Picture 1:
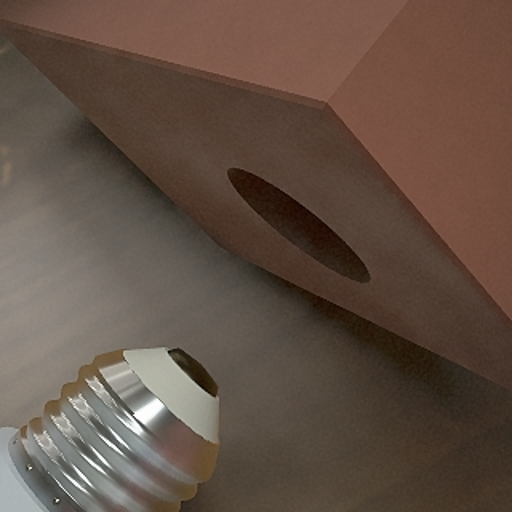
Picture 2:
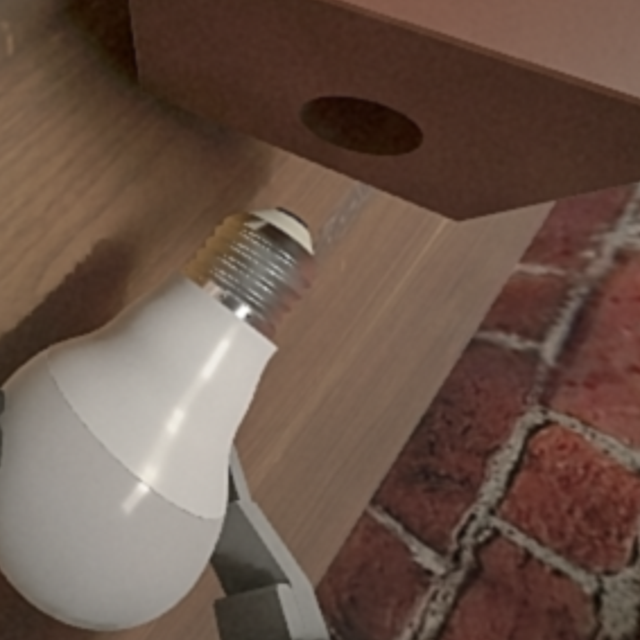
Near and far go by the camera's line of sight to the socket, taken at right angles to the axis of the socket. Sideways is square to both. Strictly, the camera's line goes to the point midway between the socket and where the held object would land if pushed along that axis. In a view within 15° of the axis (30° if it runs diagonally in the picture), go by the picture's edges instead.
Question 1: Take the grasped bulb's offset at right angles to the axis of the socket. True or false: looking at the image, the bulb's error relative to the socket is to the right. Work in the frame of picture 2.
False
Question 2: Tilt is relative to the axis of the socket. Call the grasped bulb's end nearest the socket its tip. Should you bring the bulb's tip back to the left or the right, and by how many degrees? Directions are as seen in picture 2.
The left, 11°
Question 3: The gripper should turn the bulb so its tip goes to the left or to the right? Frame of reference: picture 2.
So the tip goes to the left.
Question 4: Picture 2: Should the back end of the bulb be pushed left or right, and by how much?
Right, 11°
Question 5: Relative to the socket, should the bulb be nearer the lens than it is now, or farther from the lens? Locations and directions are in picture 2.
Nearer
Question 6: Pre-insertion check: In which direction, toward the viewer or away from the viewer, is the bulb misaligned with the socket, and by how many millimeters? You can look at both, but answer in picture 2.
Away from the viewer, 4 mm
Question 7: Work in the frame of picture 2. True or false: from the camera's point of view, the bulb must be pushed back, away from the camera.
False
